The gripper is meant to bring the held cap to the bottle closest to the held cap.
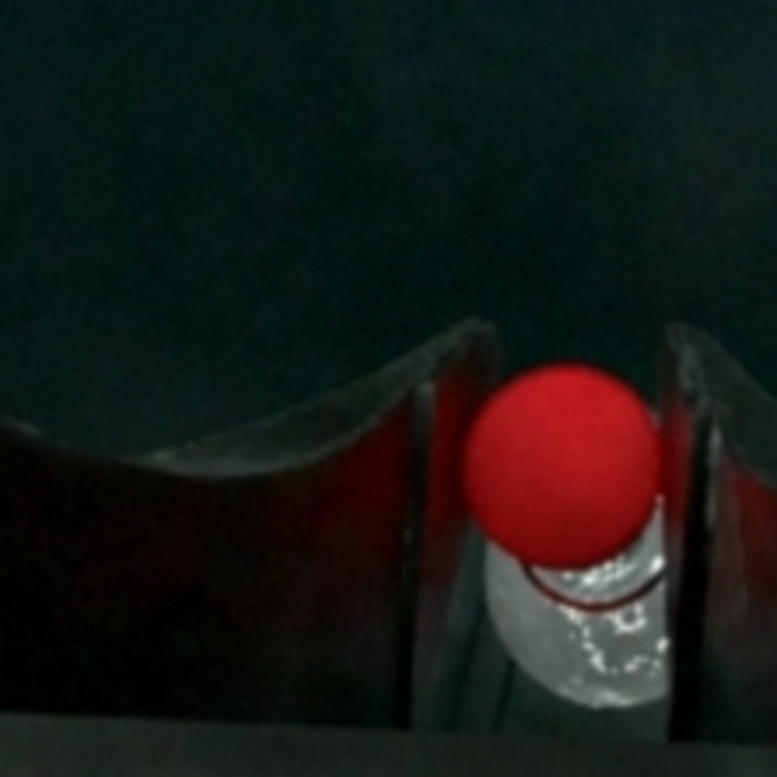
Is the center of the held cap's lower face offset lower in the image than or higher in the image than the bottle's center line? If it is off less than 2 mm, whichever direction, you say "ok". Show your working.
Lower end at [569, 474], bottle at [591, 507]
Gap along the axis ≈ 3.2 mm
Pushed straight on, it lands at [571, 478]
Its miss has a component of 28.7 px toward the top of the picture
Scale that way ≈ 5.85 px/mm
Offset = 28.7 / 5.85 = 4.9 mm
Answer: Higher

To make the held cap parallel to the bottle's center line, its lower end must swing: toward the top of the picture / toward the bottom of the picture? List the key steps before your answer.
Lower end at [569, 474]
10 mm back along its center line: [564, 466]
If it were straight, that would be at [564, 458]
The difference has a component of 7.7 px toward the bottom of the picture
At about 6.27 px/mm, that's 7.7 / 6.27 = 1.2 mm
Its top leans asin(1.2 / 10) = 7° that way, so its lower end points toward the top of the picture
Answer: Down
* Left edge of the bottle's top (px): [517, 507]
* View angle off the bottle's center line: 12°
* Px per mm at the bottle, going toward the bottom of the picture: 5.9
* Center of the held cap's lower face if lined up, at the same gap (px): [589, 503]
